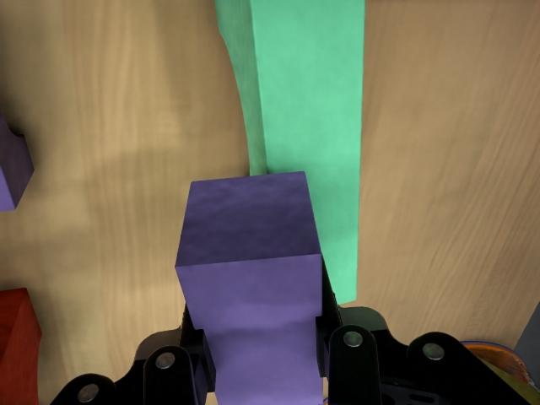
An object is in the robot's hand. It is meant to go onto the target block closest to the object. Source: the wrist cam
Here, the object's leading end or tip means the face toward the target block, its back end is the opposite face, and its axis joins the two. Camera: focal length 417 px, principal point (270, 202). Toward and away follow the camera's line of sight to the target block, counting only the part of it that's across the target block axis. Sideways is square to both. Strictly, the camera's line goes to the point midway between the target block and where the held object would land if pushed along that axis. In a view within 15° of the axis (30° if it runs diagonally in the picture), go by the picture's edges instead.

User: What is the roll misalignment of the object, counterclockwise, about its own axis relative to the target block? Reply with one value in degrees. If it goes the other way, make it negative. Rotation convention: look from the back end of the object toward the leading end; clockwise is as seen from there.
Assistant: 0.6

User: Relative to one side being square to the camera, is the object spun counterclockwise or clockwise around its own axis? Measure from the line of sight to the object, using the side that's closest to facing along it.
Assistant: Counterclockwise

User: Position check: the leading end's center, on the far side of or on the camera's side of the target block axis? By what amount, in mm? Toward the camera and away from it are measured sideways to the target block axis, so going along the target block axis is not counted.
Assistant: Far side, 16 mm

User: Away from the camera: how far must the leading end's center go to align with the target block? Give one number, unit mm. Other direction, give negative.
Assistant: -16

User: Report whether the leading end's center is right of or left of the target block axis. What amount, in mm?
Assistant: Left, 35 mm

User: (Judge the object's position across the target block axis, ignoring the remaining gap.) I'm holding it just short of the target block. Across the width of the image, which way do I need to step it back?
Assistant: To the right.

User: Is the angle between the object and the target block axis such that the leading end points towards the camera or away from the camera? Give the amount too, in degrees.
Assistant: Towards, 0.4°
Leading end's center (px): (259, 259)
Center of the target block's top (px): (315, 167)
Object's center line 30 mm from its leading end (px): (261, 326)
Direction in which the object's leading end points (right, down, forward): [-0.04, -0.61, 0.80]
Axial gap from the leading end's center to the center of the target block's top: 10 mm
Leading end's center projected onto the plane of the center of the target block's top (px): (252, 243)
